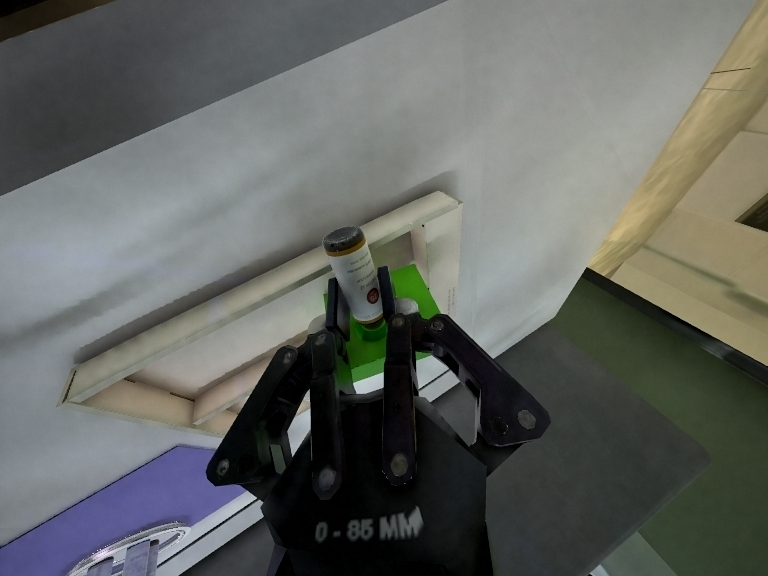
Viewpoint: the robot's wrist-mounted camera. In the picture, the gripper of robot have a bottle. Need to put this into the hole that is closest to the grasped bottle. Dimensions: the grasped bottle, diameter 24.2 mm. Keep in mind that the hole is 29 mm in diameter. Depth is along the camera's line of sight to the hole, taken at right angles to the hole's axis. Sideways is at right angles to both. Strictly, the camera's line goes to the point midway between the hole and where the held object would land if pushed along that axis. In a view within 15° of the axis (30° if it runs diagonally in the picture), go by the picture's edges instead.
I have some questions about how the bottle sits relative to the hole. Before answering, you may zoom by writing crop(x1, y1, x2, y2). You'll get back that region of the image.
crop(290, 210, 480, 400)
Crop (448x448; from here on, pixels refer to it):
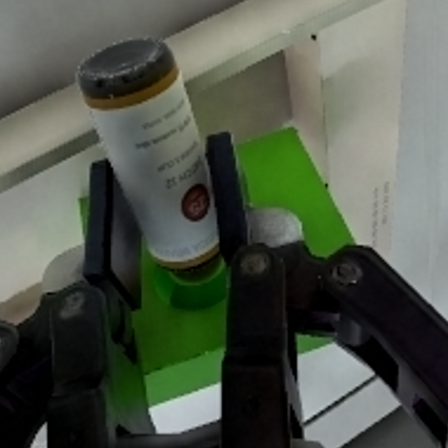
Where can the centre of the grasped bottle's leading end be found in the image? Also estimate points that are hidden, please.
(197, 263)
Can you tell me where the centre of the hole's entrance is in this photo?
(196, 269)
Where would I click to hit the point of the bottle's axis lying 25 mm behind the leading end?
(174, 202)
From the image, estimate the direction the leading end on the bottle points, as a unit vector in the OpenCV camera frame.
[0.23, 0.78, 0.59]
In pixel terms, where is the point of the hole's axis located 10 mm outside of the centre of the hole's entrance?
(189, 252)
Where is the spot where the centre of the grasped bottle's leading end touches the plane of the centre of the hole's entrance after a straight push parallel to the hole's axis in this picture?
(202, 275)
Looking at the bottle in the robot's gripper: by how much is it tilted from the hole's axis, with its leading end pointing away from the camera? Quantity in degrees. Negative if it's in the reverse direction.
-13.1
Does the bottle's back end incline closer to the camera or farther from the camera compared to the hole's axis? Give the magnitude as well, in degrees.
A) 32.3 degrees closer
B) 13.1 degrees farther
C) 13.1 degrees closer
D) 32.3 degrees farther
B
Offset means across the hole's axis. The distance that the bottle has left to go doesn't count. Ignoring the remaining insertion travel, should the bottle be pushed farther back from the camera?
Yes.
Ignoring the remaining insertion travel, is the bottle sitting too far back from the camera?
No.
